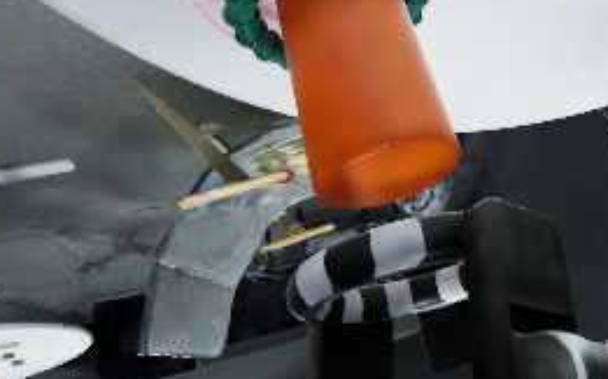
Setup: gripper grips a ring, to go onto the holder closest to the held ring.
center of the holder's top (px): (391, 180)
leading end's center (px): (412, 253)
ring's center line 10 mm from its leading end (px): (420, 292)
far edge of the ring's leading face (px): (419, 277)
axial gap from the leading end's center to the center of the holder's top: 20.4 mm
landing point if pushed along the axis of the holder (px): (391, 180)
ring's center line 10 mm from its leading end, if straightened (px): (423, 292)

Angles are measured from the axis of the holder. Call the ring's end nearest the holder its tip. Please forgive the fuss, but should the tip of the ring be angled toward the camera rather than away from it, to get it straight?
Yes

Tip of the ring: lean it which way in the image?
Left

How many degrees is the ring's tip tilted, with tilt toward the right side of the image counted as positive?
4°

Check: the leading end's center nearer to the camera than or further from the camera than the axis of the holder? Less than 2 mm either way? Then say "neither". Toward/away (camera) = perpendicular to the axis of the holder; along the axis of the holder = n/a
neither

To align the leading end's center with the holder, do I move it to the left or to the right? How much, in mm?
right, 0.1 mm
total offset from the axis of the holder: 0.2 mm
